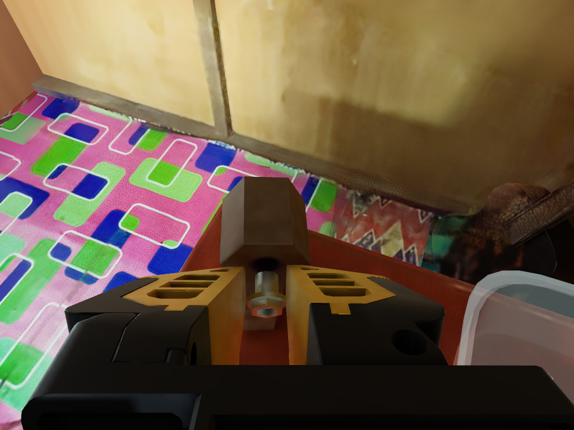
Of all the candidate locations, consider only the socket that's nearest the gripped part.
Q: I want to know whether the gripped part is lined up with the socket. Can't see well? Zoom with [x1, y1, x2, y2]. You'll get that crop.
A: [220, 260, 320, 360]
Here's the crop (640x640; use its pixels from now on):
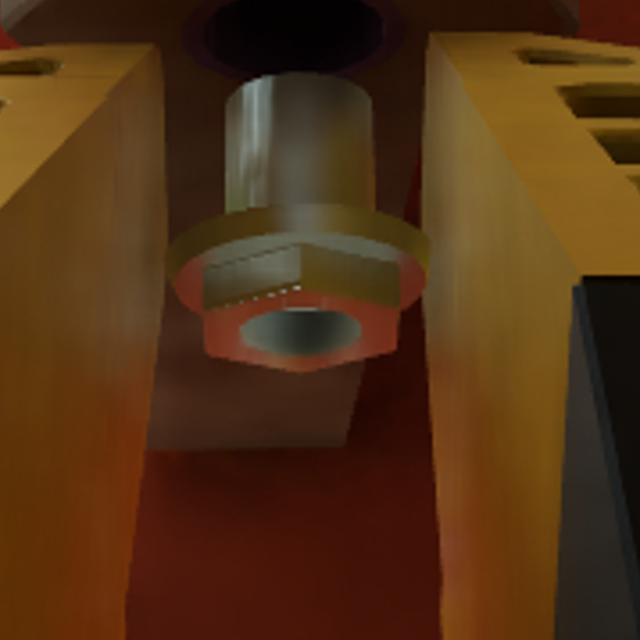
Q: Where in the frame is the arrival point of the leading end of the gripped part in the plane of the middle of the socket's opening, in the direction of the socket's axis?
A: (297, 57)
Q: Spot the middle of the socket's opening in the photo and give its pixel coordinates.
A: (294, 33)
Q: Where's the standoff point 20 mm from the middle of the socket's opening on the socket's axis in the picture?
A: (303, 388)
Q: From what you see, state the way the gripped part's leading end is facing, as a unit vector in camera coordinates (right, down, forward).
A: [-0.04, -0.82, 0.57]
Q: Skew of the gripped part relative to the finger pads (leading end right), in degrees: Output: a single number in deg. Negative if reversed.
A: -1.8
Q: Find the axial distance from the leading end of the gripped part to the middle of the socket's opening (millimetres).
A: 3
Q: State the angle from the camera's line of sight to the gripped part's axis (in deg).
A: 63.3
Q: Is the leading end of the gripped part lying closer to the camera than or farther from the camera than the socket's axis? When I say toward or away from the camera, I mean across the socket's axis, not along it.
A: farther
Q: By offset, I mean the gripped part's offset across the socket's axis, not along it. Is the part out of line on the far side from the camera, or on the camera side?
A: On the far side from the camera, 3 mm.
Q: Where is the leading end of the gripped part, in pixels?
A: (298, 106)
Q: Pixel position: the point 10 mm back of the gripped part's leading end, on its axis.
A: (300, 279)
